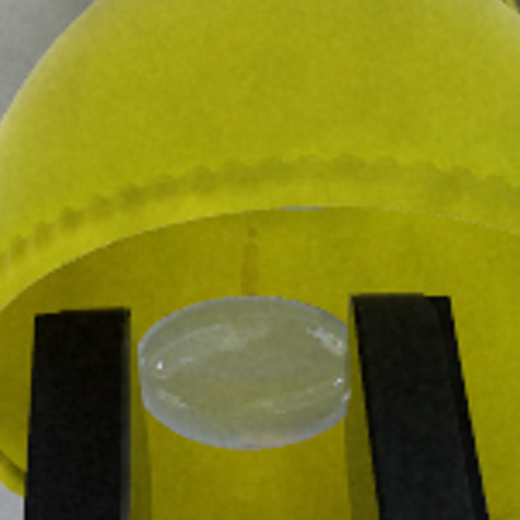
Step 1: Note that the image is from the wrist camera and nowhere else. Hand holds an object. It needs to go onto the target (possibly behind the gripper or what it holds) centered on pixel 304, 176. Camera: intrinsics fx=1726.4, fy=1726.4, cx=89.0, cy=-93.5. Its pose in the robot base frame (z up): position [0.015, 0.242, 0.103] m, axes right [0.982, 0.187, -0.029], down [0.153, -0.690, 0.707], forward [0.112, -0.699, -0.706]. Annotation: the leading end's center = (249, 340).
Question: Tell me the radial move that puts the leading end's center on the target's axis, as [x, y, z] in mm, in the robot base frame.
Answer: [6.4, -2.4, 0.0]
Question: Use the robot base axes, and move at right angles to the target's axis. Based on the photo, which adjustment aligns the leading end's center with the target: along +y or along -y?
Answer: -y
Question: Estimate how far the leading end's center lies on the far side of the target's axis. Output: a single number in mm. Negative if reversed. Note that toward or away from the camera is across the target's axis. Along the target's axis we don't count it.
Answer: -4
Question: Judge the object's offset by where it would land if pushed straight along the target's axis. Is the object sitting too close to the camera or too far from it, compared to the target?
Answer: Too close
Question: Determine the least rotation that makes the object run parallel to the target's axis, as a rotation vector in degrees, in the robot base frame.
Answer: [-6, -2, 0]
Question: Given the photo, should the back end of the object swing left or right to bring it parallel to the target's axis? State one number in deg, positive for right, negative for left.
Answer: 0
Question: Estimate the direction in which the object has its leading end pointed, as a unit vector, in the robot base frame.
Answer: [-0.03, 0.10, -0.99]
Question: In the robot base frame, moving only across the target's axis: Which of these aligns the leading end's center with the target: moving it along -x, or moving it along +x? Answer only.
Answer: +x
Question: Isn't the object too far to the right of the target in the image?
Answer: No
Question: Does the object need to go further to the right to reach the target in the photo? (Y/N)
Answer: Y
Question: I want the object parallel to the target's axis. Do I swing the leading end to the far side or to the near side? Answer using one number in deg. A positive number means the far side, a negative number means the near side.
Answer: 6
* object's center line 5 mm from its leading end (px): (251, 399)
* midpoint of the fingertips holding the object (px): (248, 377)
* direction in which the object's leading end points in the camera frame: [0.02, -0.78, 0.63]
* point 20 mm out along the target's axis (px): (318, 377)
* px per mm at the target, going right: 11.2
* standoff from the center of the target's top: 19 mm
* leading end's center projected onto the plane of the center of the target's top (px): (241, 151)
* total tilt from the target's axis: 6°
